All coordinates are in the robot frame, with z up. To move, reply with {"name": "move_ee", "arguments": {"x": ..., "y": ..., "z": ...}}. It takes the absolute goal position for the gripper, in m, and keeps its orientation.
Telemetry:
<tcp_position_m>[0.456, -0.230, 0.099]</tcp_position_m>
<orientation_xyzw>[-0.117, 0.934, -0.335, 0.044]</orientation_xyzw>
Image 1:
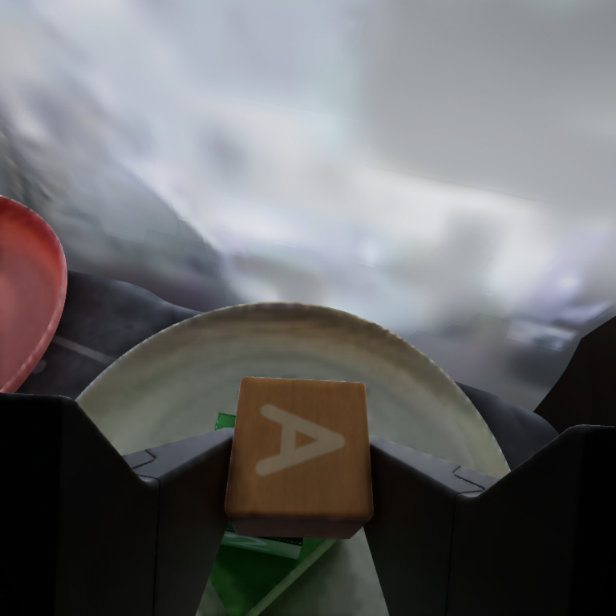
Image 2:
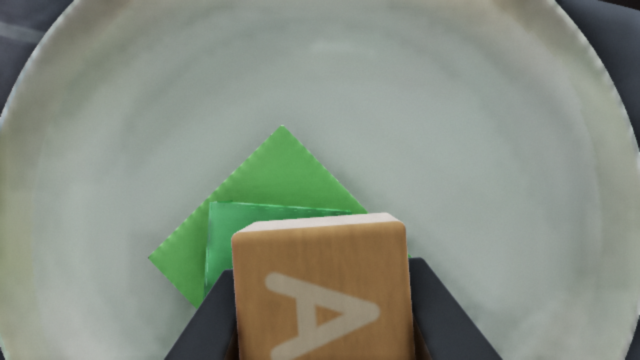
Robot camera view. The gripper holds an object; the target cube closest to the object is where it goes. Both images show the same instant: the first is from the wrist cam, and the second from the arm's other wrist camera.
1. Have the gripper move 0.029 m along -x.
{"name": "move_ee", "arguments": {"x": 0.427, "y": -0.230, "z": 0.099}}
